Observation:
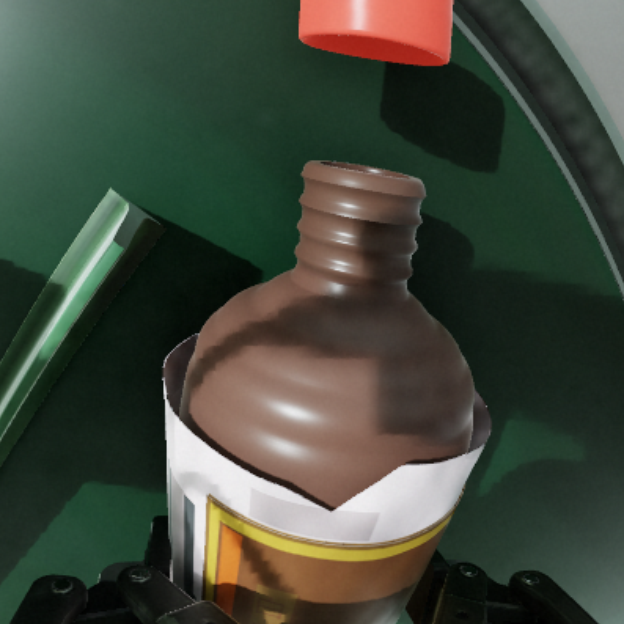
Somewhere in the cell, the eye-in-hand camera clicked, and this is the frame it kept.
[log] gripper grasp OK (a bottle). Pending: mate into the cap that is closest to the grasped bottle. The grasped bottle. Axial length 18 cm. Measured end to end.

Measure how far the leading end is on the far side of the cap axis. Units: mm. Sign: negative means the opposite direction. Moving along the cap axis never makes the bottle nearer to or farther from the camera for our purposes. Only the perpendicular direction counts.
-0.1

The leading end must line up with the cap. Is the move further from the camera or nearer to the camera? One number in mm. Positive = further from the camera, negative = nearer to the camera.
+0.1

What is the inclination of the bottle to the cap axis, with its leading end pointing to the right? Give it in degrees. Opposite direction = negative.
-0.4
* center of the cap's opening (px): x=374, y=49
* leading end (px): x=365, y=169
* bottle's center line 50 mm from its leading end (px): x=331, y=390
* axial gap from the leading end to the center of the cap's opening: 24.2 mm
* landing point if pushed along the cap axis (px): x=376, y=49
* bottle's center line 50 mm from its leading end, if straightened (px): x=330, y=389
